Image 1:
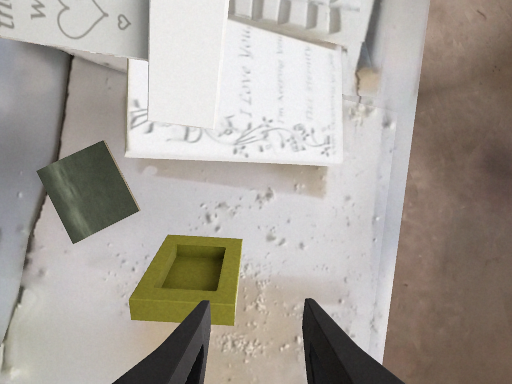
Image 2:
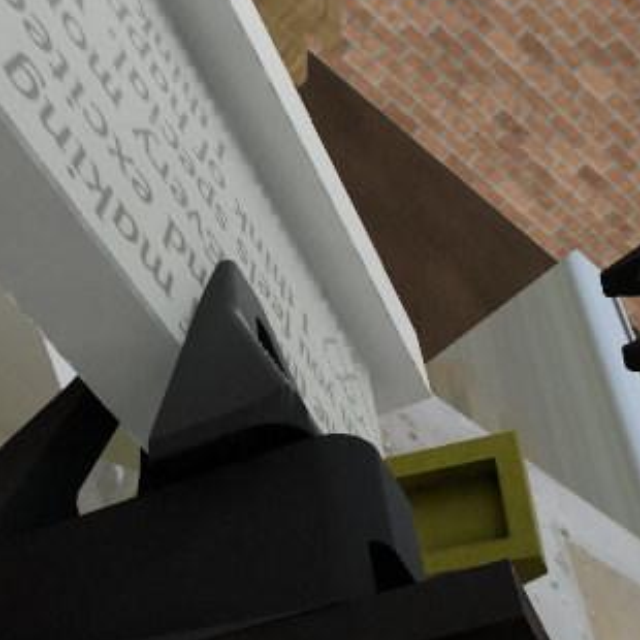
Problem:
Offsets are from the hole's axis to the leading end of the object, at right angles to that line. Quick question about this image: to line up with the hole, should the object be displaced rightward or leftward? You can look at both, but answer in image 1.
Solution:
It should be displaced rightward.
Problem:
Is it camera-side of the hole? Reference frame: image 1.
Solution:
No.
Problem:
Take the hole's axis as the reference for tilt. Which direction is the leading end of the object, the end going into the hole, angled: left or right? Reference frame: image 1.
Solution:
left
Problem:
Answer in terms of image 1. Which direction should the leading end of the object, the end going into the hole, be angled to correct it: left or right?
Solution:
right
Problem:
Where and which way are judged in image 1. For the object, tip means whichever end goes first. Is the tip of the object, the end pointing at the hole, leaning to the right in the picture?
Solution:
No
